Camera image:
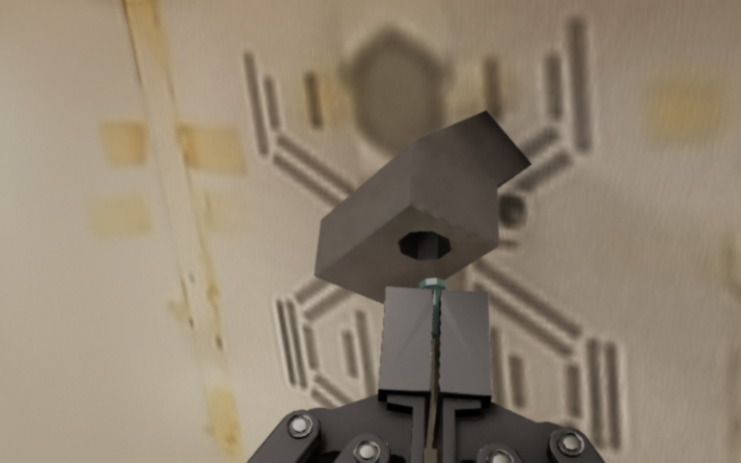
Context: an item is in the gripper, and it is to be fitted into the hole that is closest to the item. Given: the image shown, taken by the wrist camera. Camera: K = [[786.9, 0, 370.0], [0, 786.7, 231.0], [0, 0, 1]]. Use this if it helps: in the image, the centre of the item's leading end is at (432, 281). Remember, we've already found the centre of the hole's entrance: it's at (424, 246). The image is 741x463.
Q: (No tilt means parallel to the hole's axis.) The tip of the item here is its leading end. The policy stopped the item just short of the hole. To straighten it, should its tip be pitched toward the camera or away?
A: Its tip should be pitched away from the camera.

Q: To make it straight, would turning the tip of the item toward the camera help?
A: No

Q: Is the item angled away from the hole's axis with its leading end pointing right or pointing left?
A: Left

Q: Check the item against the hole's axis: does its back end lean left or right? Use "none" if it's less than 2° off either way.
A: Right
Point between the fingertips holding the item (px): (433, 301)
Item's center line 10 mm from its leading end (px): (435, 336)
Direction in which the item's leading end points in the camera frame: [0.00, -0.87, 0.50]
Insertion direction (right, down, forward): [0.07, -0.82, 0.56]
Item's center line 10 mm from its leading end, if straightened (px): (431, 334)
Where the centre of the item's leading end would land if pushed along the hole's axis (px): (433, 247)
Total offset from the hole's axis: 1.6 mm
